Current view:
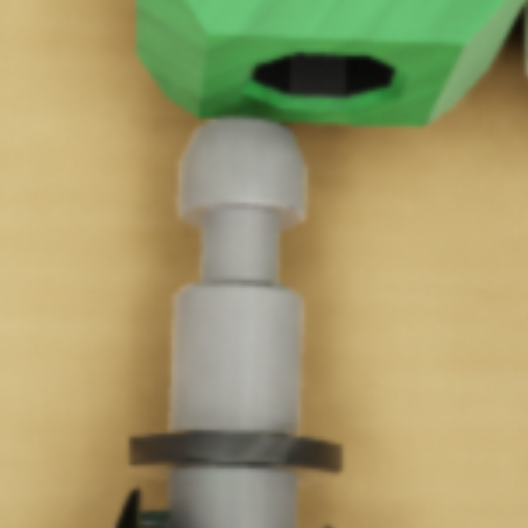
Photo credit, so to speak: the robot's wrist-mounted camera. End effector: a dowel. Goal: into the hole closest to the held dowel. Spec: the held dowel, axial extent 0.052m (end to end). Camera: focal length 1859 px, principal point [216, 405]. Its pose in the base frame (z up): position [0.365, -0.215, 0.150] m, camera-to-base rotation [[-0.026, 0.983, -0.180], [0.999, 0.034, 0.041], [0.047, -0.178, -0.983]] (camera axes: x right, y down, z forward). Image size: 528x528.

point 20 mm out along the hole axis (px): [318, 338]
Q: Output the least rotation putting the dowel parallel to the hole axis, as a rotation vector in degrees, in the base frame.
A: [0, 0, 0]
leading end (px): [243, 130]
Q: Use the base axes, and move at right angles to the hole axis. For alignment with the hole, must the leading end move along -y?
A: no
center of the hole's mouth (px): [323, 80]
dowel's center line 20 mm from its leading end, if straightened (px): [237, 381]
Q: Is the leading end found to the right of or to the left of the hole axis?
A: left
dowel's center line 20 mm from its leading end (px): [236, 381]
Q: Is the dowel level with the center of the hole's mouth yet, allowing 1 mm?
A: no
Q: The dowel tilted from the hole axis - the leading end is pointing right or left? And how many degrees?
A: 0°
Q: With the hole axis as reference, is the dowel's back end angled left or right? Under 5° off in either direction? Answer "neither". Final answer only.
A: neither
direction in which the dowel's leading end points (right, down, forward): [0.03, -0.99, 0.15]
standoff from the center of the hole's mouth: 3 mm
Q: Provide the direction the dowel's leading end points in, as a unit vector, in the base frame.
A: [-1.00, 0.00, 0.03]
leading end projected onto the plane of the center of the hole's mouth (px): [244, 98]
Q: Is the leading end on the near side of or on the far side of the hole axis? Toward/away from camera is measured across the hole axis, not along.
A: far side
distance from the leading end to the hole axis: 8 mm
